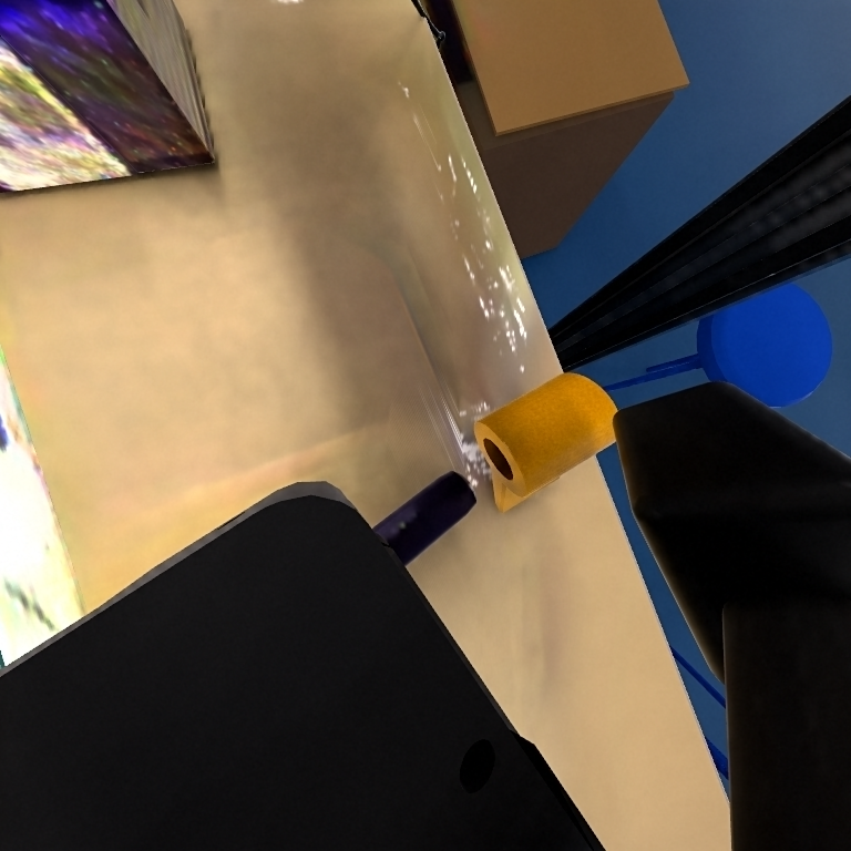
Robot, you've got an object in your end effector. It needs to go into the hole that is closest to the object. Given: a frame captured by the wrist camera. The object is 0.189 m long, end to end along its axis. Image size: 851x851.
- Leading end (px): (466, 484)
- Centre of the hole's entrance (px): (497, 459)
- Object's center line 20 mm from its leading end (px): (435, 508)
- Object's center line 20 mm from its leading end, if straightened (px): (432, 504)
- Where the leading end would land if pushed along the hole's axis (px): (500, 464)

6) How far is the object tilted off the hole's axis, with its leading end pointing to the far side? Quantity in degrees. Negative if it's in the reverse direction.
8

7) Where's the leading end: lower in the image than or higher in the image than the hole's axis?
Lower

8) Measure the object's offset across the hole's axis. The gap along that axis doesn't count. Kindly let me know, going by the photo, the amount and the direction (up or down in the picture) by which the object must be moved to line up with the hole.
Up, 3.0 mm

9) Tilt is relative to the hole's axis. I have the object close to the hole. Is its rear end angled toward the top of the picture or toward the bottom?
Bottom
